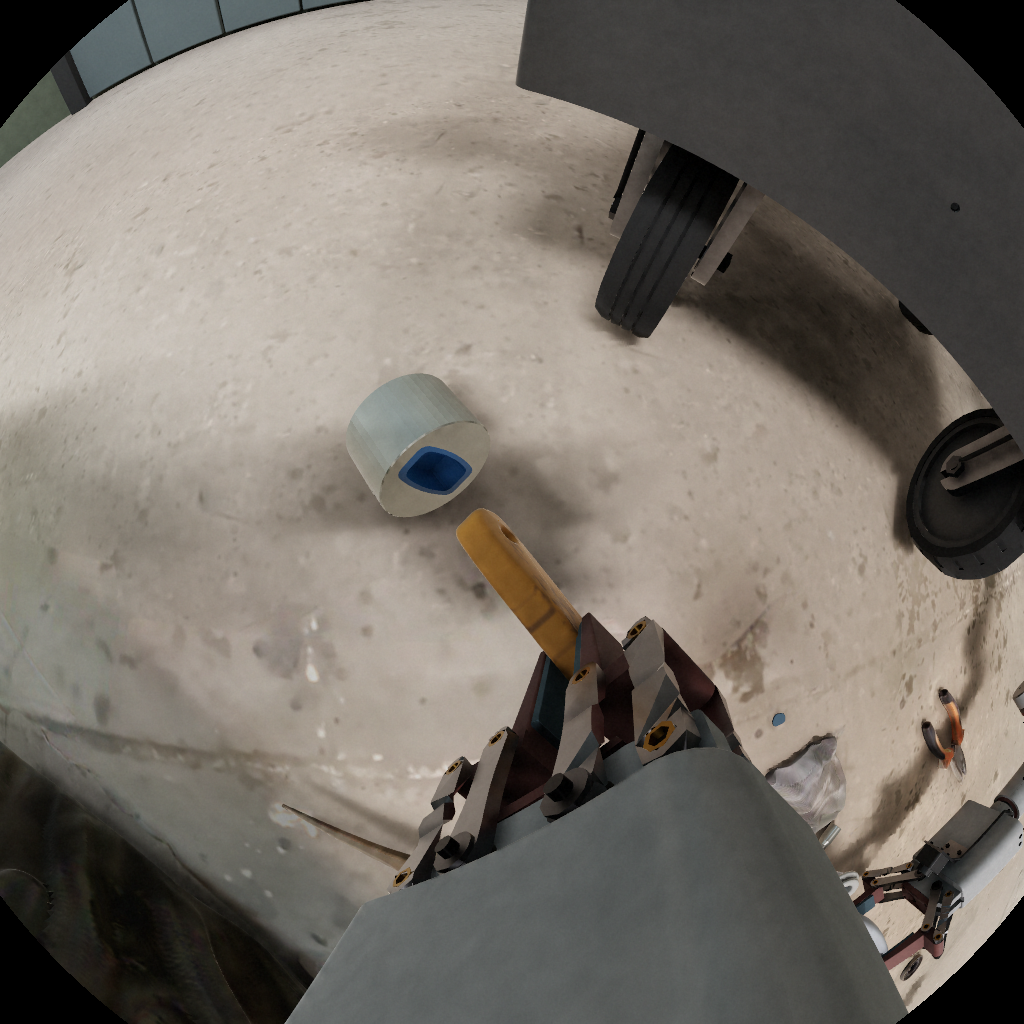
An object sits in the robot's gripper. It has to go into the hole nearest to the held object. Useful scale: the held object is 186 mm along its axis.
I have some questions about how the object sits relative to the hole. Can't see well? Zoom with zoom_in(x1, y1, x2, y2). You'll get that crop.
zoom_in(340, 360, 690, 710)
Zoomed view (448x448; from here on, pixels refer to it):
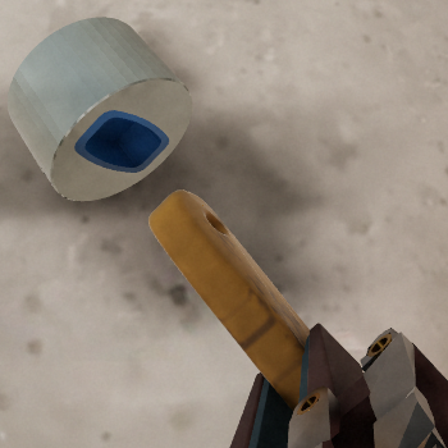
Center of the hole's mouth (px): [125, 144]

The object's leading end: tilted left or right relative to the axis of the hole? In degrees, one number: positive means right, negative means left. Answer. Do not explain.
0
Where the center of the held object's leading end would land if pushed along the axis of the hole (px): [125, 144]
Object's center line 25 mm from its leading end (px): [212, 257]
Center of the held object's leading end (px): [172, 204]

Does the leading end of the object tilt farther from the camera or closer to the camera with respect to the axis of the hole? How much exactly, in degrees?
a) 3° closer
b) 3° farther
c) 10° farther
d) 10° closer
b

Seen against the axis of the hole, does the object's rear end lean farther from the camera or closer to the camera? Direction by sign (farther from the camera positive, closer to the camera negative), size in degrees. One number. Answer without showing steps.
-3
